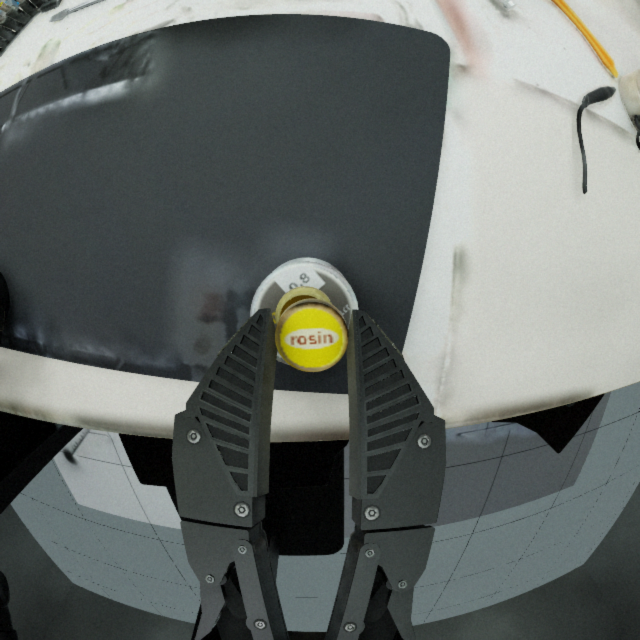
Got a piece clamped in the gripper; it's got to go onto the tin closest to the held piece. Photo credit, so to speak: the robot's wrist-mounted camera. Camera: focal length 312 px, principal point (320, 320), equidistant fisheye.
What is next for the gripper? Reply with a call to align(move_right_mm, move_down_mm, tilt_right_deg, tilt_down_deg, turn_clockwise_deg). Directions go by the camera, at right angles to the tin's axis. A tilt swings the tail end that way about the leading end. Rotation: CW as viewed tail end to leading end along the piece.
align(-4.0, -0.6, 1, -1, 0)
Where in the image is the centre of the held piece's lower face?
(312, 333)
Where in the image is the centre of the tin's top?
(304, 319)
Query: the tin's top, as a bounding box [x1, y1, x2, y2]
[276, 292, 332, 346]
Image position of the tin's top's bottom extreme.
(304, 346)
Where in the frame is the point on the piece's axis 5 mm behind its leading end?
(311, 336)
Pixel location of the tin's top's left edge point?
(276, 320)
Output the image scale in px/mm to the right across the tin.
2.1
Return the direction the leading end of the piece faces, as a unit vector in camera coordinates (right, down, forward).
[0.00, -0.26, 0.96]
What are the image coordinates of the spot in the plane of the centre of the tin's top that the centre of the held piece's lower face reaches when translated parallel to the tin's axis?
(312, 321)
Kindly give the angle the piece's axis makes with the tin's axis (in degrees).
0.9°
